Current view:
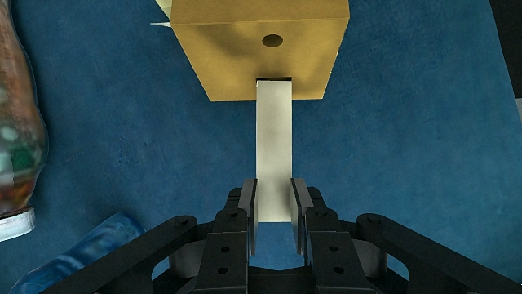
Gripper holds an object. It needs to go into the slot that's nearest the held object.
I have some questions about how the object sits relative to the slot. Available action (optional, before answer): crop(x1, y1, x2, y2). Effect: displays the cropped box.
crop(190, 40, 360, 210)
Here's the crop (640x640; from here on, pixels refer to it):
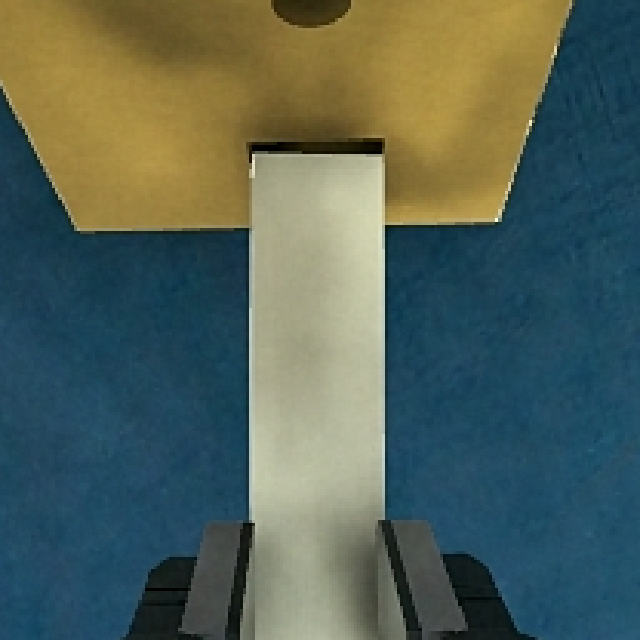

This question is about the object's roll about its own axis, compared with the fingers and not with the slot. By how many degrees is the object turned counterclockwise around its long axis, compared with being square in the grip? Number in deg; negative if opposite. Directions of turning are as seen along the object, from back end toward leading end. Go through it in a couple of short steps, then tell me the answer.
Across its leading end, its midline runs from (252, 160) to (378, 163)
Square in the fingers, that would run from (252, 162) to (379, 161)
So it's rolled about 5° clockwise
=> -5

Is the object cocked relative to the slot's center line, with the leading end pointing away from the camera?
no

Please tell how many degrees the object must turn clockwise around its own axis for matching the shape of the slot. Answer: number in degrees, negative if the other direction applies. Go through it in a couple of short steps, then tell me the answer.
Across its leading end, its midline runs from (252, 160) to (378, 163)
Matched to the slot, that would run from (252, 162) to (379, 160)
So it's rolled about 7° clockwise
=> -7

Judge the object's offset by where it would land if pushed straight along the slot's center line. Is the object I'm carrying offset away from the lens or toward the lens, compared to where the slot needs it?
It's offset toward the lens.
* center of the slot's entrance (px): (315, 156)
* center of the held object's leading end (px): (315, 161)
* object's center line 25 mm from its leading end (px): (315, 329)
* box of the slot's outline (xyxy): [246, 139, 384, 172]
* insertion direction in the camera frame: [0.00, -0.96, 0.27]
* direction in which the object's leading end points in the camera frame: [0.00, -1.00, 0.08]
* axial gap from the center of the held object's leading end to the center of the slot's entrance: 3.0 mm
